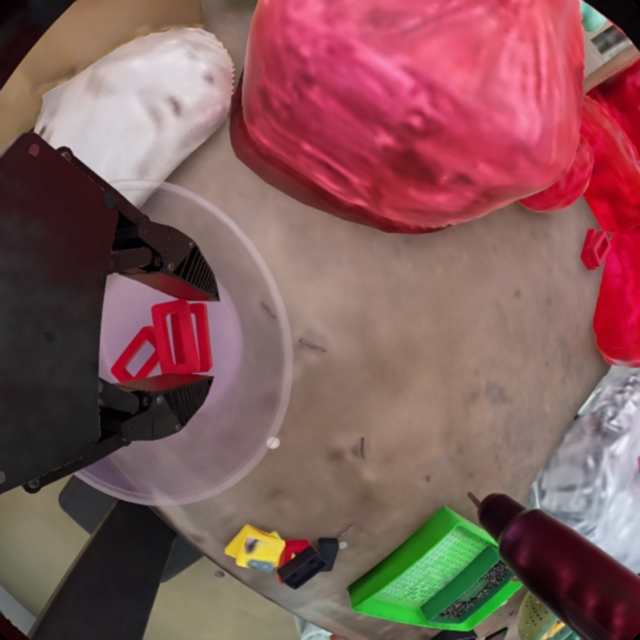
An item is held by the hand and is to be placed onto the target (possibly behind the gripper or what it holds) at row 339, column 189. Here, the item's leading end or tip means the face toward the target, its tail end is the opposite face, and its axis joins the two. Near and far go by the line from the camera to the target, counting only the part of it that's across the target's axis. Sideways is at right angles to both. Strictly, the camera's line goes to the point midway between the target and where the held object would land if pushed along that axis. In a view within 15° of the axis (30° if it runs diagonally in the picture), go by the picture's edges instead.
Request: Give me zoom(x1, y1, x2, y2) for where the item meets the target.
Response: zoom(130, 260, 250, 380)
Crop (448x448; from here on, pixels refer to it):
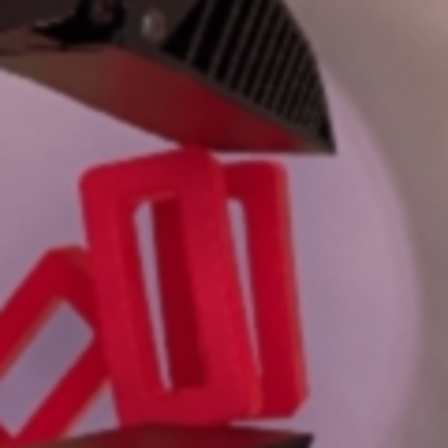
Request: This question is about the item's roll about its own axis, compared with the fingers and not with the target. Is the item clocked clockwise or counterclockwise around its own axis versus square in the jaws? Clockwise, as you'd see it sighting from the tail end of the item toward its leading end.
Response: counterclockwise
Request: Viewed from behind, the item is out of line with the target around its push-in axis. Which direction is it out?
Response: Counterclockwise
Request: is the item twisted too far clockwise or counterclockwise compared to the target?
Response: counterclockwise
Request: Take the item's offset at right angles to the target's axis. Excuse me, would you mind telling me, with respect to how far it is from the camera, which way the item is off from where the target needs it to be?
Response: Too far from the camera
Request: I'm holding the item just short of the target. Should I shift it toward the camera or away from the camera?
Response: I should shift it toward the camera.
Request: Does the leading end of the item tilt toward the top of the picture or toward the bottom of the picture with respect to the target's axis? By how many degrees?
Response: down, 7 degrees
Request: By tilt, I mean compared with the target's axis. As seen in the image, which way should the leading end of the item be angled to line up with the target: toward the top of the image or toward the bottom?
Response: top
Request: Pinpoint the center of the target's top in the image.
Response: (220, 295)
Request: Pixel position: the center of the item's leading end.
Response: (178, 293)
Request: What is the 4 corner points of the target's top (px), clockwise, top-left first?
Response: (144, 168), (274, 156), (301, 420), (173, 427)
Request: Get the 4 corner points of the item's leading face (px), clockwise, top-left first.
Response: (96, 177), (221, 150), (267, 413), (140, 436)
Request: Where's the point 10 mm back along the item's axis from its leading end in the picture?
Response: (161, 292)
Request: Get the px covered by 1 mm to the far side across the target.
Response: 5.3
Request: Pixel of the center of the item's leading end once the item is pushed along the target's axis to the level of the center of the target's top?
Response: (184, 291)
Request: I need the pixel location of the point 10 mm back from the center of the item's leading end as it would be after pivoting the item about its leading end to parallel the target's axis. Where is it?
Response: (160, 301)
